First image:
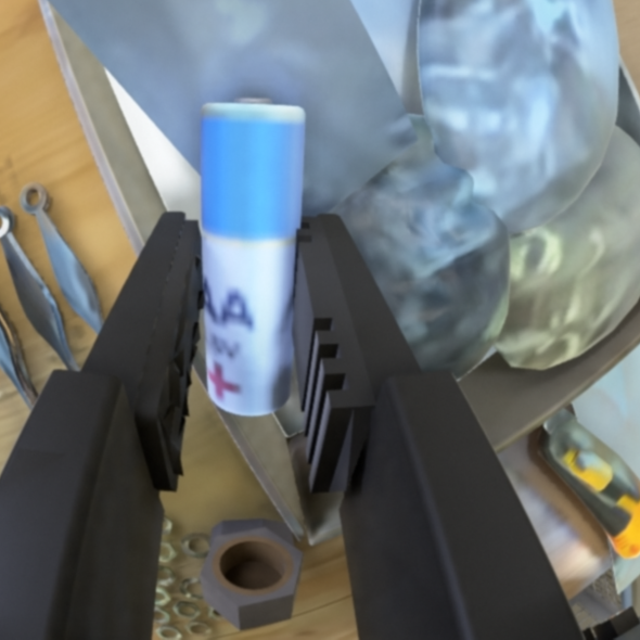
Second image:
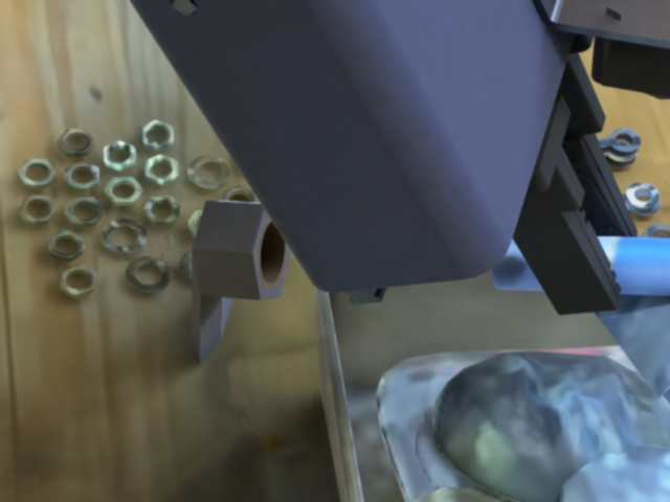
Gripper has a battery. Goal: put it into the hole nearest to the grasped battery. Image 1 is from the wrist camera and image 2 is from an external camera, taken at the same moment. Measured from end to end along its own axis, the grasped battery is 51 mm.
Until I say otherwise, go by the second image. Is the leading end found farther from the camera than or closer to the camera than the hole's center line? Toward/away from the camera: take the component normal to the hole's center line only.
Closer
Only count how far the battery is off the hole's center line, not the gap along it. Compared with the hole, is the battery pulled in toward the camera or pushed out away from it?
Pulled in
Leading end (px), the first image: [249, 394]
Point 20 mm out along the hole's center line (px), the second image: [342, 256]
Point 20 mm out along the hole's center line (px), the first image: [252, 524]
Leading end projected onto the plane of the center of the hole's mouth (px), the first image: [251, 571]
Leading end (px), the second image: [498, 261]
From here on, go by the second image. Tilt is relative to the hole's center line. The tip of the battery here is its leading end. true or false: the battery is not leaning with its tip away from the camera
false
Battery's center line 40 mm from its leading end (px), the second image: [652, 267]
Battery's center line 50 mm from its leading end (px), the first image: [254, 105]
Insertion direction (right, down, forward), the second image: [-0.94, -0.07, 0.33]
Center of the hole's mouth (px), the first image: [252, 564]
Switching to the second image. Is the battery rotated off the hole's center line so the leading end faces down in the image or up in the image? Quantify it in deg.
Down, 1.8°
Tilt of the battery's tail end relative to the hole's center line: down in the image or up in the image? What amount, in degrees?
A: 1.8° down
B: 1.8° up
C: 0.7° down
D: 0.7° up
B
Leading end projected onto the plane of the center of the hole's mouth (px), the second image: [271, 244]
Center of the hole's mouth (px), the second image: [272, 251]
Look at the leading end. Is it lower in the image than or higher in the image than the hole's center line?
Higher
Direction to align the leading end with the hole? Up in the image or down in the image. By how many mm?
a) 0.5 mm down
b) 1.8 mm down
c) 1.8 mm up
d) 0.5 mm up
b
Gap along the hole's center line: 63.0 mm
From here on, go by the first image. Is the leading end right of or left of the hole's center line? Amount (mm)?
Left, 0.4 mm
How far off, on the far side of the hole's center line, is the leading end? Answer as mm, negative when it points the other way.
-2.3
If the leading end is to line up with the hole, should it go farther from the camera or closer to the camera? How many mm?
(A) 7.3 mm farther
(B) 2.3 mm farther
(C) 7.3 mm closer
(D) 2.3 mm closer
B
